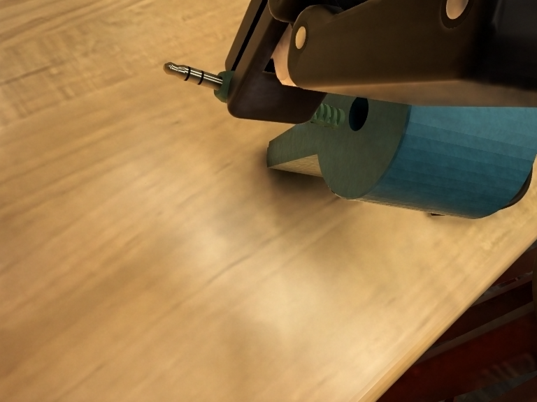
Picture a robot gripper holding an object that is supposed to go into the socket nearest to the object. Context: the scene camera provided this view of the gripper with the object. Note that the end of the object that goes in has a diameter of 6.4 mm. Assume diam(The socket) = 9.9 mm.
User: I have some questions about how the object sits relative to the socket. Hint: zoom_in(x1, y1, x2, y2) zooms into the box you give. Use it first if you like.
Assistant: zoom_in(290, 60, 390, 160)
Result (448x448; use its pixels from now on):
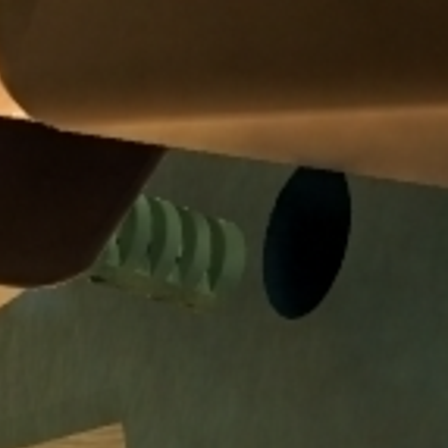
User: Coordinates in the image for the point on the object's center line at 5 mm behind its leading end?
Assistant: (150, 247)
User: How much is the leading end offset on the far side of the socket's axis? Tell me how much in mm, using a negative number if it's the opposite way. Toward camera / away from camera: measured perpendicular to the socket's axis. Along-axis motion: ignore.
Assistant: 0.6
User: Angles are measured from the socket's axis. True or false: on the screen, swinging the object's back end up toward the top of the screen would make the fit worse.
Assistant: True
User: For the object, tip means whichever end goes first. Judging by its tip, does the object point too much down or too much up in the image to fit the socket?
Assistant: down
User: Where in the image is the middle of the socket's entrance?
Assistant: (305, 237)
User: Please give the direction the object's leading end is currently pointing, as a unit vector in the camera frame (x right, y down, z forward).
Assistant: [0.85, 0.19, 0.50]
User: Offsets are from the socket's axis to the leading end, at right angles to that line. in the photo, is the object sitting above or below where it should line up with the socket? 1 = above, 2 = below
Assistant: 2
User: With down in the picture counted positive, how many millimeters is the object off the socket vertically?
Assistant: 2.9 mm
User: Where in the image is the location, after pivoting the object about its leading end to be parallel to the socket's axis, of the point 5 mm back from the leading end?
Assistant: (144, 252)
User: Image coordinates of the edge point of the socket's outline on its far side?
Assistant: (266, 229)
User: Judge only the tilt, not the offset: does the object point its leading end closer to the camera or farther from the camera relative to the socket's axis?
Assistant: farther
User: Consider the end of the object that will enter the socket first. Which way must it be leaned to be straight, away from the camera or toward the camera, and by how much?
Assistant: Toward the camera, 6°
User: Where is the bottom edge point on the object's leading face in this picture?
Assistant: (204, 314)
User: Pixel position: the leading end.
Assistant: (217, 268)
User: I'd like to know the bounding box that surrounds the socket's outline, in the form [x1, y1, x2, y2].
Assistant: [262, 156, 351, 319]
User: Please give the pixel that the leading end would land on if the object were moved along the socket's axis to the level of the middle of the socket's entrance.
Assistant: (290, 283)
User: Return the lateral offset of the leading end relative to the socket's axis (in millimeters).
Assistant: 2.9 mm
